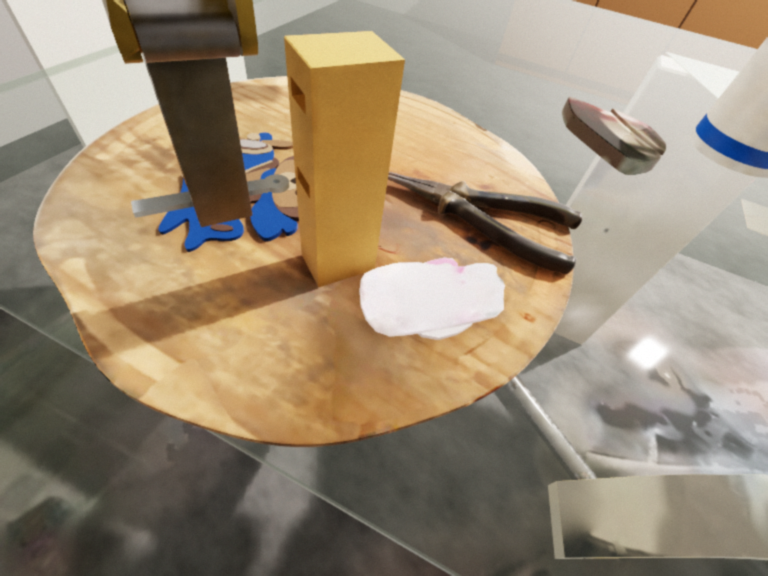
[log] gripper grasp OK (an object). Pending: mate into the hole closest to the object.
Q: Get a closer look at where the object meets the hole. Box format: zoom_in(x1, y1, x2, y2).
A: zoom_in(230, 140, 330, 240)
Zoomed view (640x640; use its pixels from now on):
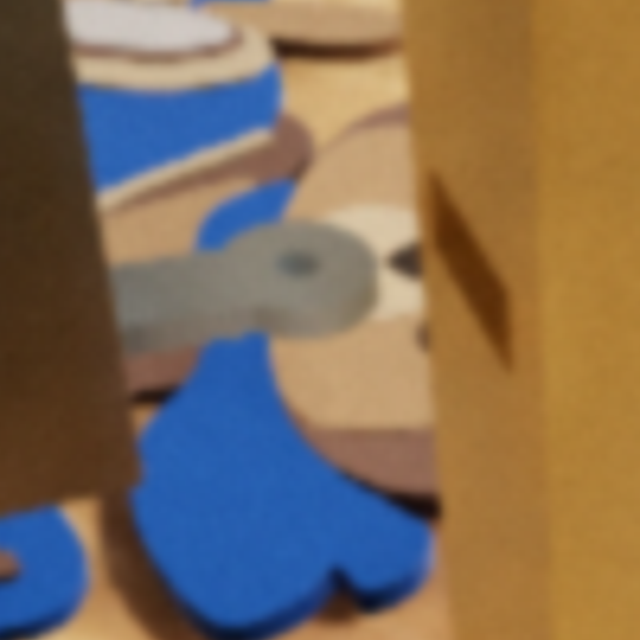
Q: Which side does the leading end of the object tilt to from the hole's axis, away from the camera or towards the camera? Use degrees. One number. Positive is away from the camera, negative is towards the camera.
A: +1
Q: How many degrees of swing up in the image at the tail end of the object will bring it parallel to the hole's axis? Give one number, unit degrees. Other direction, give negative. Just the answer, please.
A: -1
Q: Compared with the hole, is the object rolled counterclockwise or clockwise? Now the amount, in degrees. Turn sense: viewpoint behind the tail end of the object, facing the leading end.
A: counterclockwise, 2 degrees
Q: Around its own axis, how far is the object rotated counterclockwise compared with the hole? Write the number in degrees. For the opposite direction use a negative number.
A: +2
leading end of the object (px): (374, 265)
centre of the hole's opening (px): (470, 270)
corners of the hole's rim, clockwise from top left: (429, 163), (508, 293), (512, 379), (435, 249)
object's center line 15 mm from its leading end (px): (174, 301)
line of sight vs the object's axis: 77 degrees
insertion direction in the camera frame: [0.88, -0.30, 0.37]
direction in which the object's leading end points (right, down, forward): [0.88, -0.28, 0.39]
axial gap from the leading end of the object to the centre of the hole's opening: 0.73 cm
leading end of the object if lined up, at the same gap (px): (378, 289)
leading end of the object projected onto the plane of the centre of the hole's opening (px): (467, 246)
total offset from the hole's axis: 0.20 cm
